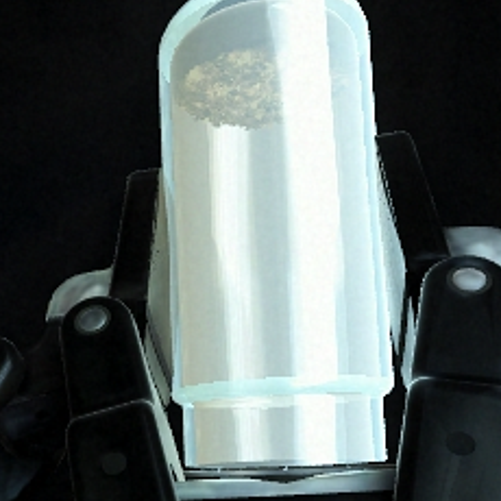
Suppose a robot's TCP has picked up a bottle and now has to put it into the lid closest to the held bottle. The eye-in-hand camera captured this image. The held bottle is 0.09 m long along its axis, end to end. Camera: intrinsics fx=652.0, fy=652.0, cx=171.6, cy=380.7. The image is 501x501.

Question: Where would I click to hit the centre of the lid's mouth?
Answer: x=293, y=468
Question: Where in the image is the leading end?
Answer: x=283, y=463
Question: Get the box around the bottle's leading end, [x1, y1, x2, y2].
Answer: [185, 458, 385, 469]
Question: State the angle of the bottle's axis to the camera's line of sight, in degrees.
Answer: 88°
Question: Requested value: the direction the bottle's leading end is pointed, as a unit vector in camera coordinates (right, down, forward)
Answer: [0.04, 0.99, -0.09]
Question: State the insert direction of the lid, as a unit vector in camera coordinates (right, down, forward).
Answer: [0.04, 0.99, -0.12]
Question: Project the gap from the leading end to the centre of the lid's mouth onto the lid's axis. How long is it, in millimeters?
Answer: 1.1 mm
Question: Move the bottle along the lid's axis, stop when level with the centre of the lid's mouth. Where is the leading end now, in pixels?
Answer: x=283, y=468
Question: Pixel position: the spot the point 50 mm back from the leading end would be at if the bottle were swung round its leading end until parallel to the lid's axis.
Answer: x=268, y=217
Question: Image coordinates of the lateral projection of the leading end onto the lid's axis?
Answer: x=293, y=462
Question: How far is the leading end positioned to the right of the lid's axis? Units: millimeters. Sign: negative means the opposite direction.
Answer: -1.9
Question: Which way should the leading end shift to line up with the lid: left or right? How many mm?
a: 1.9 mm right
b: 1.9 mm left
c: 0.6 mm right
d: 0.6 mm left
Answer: a
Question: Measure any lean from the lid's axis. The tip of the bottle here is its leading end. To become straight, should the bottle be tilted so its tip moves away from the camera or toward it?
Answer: It should be tilted so its tip moves toward the camera.
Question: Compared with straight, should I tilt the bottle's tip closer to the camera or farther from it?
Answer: Closer to the camera.
